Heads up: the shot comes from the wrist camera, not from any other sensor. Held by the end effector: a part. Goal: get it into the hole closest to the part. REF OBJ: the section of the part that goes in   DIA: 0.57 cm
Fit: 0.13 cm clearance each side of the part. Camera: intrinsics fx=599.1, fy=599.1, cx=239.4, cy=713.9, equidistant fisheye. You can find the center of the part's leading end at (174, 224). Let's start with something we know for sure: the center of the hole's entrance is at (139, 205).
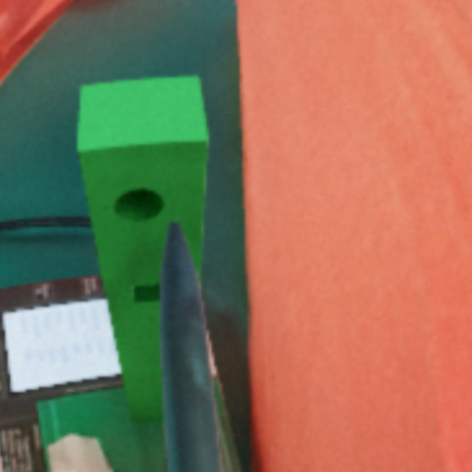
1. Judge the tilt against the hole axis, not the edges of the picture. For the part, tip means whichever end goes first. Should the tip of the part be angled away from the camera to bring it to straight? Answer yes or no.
no
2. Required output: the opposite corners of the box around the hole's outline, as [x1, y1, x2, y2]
[114, 189, 164, 221]
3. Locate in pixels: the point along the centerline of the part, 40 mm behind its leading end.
(190, 421)
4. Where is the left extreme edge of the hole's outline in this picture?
(114, 208)
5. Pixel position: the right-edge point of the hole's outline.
(164, 203)
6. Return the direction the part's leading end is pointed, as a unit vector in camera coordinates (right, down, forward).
[-0.10, -0.99, 0.03]
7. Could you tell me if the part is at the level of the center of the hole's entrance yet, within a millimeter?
no
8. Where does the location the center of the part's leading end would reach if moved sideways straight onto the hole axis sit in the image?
(140, 230)
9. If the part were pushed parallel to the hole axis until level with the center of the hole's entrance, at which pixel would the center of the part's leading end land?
(172, 199)
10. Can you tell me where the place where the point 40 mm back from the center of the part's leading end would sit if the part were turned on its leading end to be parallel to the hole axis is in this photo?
(193, 431)
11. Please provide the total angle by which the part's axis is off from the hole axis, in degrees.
5 deg
